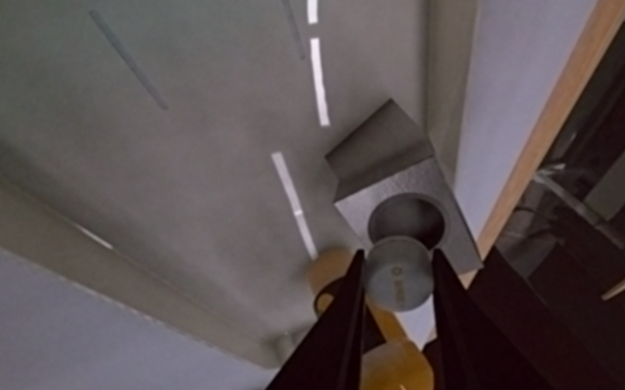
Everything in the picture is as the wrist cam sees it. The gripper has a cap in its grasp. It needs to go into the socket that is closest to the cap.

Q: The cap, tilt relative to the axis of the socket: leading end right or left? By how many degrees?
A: 1° left

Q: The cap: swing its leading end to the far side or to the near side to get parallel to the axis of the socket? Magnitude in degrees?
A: 6° to the near side

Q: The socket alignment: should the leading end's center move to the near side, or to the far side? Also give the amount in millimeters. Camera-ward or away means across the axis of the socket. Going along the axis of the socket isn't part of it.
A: 7.8 mm to the near side

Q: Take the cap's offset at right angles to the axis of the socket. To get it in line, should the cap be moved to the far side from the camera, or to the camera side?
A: To the camera side, 7.8 mm.

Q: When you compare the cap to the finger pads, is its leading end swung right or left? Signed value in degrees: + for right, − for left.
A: 0

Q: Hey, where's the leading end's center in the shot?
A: (397, 262)

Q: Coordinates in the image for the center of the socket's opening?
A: (408, 229)

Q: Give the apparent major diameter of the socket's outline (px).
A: 72

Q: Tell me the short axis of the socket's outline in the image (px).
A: 58

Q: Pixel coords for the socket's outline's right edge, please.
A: (445, 227)

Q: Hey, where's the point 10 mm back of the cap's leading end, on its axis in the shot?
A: (398, 275)

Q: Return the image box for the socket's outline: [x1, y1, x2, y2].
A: [372, 197, 445, 256]

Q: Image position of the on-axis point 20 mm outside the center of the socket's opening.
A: (410, 254)

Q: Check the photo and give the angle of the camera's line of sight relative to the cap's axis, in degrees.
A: 36

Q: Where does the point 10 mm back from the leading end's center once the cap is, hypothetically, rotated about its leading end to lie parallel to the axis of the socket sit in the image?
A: (398, 277)

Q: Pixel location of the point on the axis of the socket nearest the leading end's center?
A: (410, 249)

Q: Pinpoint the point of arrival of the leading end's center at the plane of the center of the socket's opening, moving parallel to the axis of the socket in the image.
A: (397, 242)
